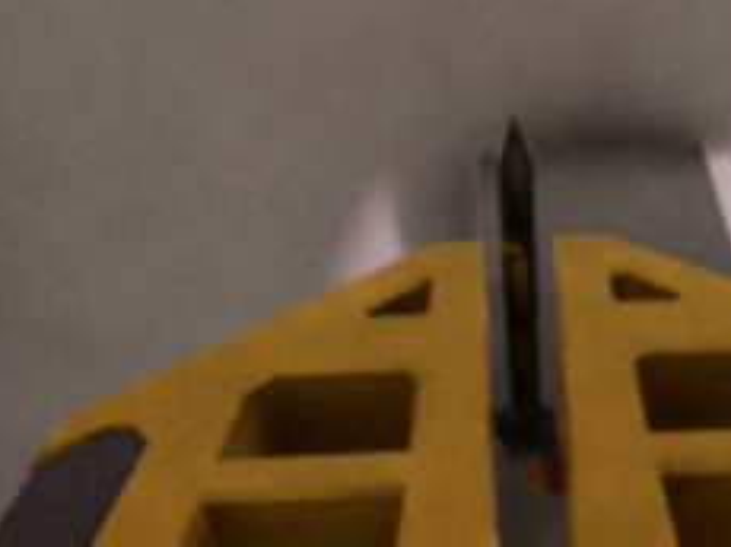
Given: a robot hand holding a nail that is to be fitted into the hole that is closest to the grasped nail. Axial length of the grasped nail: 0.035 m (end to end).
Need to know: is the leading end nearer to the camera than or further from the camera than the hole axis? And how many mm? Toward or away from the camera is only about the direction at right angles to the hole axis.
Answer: Nearer, 1.9 mm

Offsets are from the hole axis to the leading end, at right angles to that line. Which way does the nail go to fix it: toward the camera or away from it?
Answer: Away from the camera, 1.9 mm.

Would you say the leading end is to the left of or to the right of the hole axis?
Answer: Left

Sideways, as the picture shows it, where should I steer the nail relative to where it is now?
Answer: Further right

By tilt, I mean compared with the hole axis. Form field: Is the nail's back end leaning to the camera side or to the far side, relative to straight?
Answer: The back end leans 2° to the camera side.

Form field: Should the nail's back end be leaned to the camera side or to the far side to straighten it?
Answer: The back end should be leaned 2° to the far side.

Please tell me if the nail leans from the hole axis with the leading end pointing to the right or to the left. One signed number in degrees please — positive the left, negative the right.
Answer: 1
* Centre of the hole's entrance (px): (557, 462)
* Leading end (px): (526, 436)
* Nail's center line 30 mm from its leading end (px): (515, 167)
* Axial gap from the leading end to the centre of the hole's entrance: 5.6 mm
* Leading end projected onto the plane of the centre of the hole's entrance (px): (529, 481)
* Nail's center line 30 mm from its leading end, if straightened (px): (506, 159)
